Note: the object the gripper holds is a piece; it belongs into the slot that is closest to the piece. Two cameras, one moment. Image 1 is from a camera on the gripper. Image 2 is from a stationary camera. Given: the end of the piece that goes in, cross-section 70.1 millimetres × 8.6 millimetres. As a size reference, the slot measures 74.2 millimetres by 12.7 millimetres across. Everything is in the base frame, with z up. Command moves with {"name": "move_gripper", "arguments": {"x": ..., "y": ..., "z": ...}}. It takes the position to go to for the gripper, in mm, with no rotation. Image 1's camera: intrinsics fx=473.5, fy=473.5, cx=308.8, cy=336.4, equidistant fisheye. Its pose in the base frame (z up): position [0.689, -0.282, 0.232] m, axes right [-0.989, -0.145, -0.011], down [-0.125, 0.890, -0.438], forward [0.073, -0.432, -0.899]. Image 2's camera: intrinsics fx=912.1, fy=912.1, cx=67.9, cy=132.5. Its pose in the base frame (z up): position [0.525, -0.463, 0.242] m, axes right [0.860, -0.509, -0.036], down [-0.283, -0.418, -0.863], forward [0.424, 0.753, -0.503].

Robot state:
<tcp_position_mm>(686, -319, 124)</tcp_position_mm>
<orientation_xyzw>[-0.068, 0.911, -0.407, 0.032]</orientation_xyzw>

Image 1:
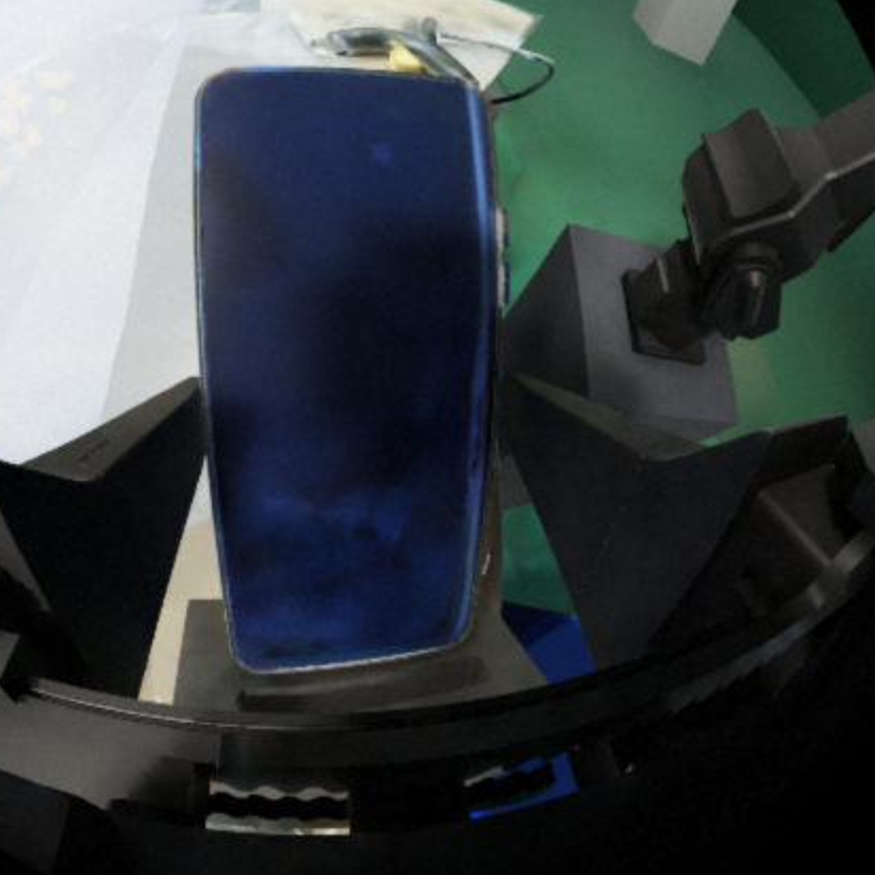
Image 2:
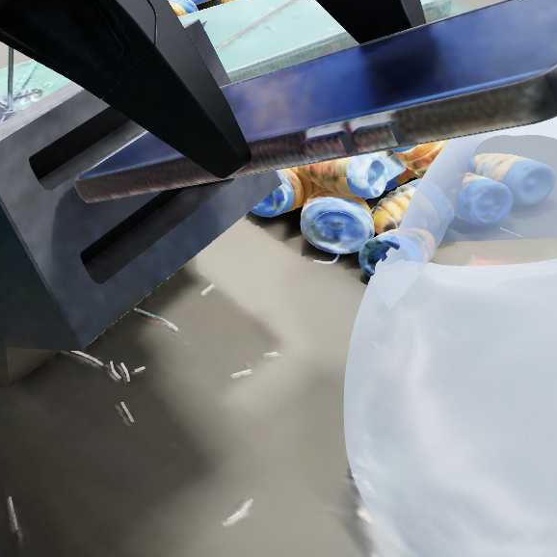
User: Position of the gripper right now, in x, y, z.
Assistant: (686, -319, 124)
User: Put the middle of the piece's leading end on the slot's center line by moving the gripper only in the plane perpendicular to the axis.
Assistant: {"name": "move_gripper", "arguments": {"x": 682, "y": -314, "z": 132}}
